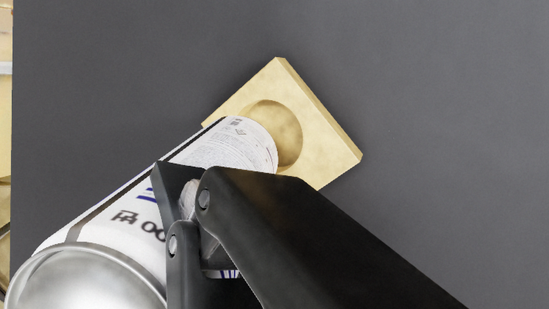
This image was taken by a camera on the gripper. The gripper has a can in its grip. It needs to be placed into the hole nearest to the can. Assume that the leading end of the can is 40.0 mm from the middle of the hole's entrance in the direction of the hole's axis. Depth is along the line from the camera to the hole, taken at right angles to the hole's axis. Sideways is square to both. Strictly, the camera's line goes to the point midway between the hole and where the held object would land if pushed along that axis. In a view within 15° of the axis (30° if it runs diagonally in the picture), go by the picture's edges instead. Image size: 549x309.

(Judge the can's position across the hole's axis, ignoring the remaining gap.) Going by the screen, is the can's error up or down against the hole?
The error is down on the screen.

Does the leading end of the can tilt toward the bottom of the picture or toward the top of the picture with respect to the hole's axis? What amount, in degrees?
9° up

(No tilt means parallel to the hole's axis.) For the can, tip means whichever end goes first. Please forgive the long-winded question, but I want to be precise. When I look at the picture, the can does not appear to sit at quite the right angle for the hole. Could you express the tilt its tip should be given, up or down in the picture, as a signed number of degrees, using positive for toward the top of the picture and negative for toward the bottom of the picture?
-9°

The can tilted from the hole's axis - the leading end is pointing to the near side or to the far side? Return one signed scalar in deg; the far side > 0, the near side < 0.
+7

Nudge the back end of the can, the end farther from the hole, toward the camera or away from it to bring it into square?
Away from it

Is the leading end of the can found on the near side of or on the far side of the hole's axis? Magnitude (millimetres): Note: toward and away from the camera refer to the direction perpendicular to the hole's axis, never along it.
9.9 mm to the far side

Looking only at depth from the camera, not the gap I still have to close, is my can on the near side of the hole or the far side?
It's on the far side.
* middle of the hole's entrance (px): (266, 136)
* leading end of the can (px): (237, 154)
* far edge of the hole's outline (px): (236, 152)
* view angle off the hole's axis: 22°
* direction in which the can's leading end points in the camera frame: [0.24, -0.13, 0.96]
